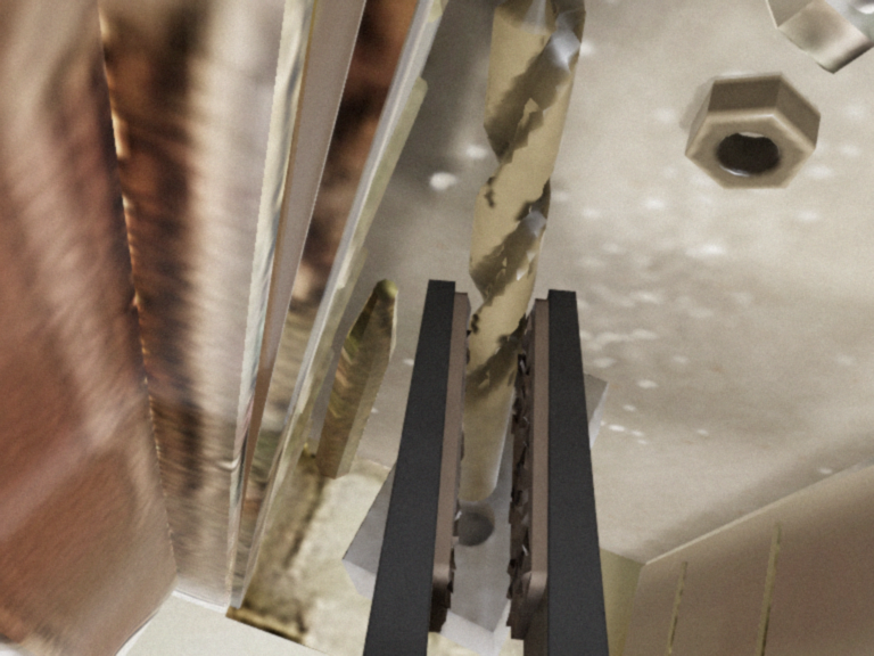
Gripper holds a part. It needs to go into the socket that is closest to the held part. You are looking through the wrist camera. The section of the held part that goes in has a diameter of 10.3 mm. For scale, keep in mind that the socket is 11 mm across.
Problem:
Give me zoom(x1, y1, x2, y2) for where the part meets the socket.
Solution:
zoom(350, 350, 590, 590)
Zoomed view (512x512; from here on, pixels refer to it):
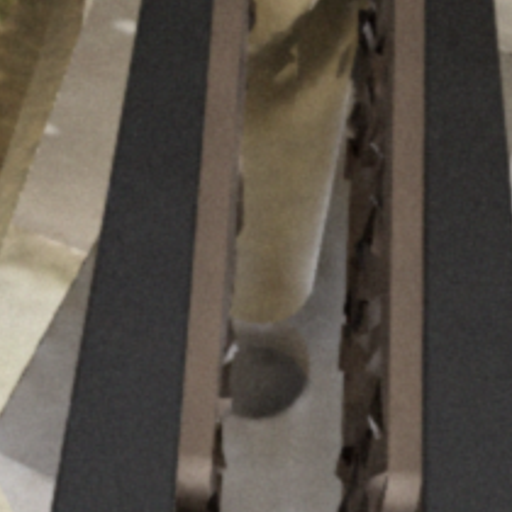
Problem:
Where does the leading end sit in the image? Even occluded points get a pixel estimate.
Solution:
(259, 279)
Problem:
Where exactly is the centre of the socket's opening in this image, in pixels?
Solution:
(254, 364)
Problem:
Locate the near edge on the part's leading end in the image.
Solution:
(264, 327)
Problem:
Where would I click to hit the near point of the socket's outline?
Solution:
(259, 419)
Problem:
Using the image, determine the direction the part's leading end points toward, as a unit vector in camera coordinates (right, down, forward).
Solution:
[-0.04, 0.59, 0.81]
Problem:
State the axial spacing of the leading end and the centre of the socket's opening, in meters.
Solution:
0.0054 m
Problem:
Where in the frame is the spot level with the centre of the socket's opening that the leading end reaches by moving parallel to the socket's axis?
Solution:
(261, 298)
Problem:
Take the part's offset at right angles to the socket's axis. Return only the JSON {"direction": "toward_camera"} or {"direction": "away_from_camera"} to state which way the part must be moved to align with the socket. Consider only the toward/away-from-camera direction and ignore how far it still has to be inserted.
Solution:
{"direction": "toward_camera"}
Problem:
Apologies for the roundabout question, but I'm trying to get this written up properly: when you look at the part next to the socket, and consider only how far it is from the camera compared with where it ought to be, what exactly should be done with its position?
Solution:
Move it closer to the camera
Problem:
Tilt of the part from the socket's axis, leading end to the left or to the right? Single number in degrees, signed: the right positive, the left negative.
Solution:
-6.1
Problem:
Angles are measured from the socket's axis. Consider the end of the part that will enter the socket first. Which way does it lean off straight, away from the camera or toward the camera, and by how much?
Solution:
Toward the camera, 6.0°
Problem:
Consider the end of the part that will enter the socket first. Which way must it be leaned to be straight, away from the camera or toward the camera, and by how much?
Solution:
Away from the camera, 6.0°
